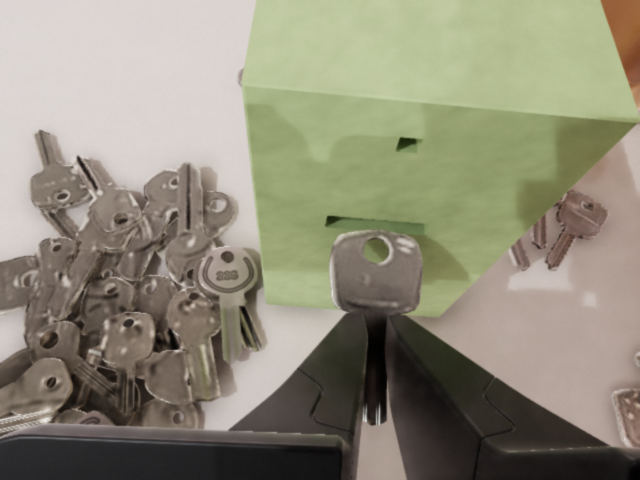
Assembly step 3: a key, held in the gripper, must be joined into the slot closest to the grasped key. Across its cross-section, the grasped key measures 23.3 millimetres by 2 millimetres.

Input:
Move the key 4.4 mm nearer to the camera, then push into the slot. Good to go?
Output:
No. That move goes the wrong way. Swing the key's rear end 16° nearer to the camera, pivoting on its leading end. Move the key 4.4 mm further from the camera. Then slide it straight in.
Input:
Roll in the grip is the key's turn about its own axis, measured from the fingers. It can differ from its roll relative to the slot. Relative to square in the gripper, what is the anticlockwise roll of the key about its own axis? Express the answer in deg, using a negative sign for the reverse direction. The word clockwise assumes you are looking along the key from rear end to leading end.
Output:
-2
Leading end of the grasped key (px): (376, 229)
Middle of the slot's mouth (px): (377, 225)
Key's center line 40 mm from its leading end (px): (374, 394)
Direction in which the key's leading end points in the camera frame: [0.04, -0.98, 0.19]
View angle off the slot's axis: 61°
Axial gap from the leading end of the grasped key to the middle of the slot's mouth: 3.6 mm
